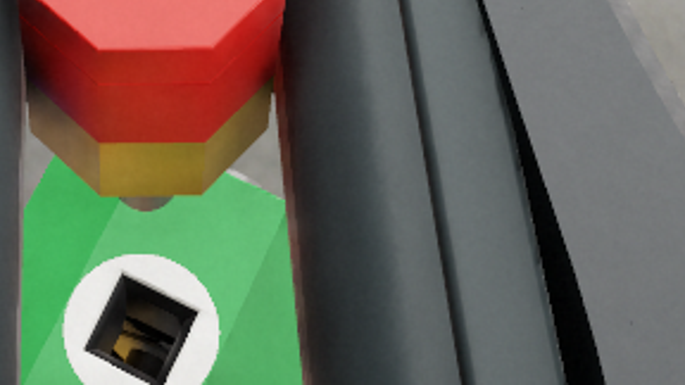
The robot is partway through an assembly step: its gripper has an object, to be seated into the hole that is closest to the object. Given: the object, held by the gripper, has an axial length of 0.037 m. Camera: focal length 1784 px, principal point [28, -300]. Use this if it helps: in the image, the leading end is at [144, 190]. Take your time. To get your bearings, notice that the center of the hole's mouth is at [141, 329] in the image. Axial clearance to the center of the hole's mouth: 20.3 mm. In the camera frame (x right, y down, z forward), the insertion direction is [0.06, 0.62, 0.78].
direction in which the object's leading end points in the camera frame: [0.04, 0.63, 0.77]
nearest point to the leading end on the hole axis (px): [139, 235]
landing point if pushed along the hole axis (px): [146, 288]
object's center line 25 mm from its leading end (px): [147, 29]

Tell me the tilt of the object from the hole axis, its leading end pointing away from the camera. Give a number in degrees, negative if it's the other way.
-1

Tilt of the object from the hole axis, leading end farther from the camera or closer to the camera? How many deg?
closer, 1 deg

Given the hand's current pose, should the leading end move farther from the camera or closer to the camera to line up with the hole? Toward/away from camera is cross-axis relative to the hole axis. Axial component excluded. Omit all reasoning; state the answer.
closer
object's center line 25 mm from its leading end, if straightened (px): [143, 34]
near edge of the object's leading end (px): [145, 219]
